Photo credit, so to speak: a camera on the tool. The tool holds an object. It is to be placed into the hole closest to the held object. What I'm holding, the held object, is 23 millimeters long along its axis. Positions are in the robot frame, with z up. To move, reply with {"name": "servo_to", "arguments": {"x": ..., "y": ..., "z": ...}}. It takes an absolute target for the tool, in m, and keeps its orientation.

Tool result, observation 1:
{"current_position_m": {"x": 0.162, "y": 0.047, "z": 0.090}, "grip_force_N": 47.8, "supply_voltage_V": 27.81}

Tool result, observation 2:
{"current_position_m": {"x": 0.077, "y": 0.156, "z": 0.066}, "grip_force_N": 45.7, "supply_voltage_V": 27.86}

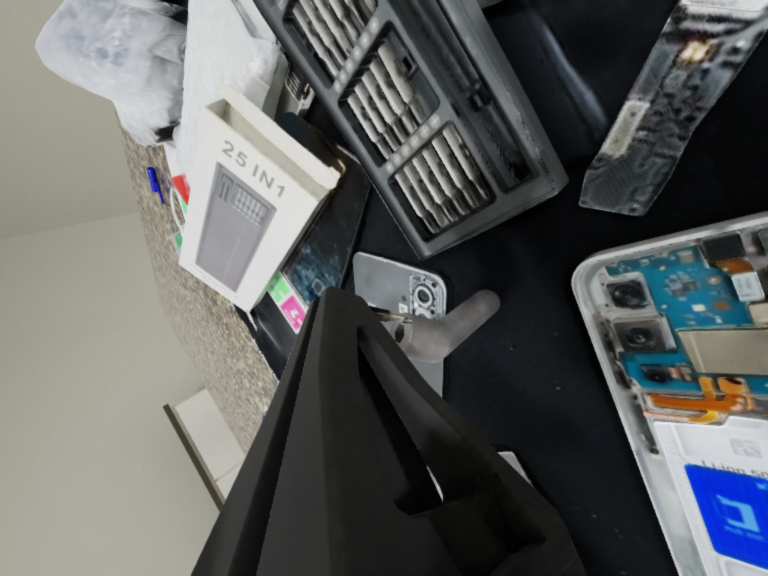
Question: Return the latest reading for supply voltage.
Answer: 27.86 V

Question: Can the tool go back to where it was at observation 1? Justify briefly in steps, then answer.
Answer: Now at {"x": 0.077, "y": 0.156, "z": 0.066}
Move by {"x": 0.085, "y": -0.109, "z": 0.024}
x: 0.077 + 0.085 = 0.162
y: 0.156 - 0.109 = 0.047
z: 0.066 + 0.024 = 0.090
So: {"name": "servo_to", "arguments": {"x": 0.162, "y": 0.047, "z": 0.090}}
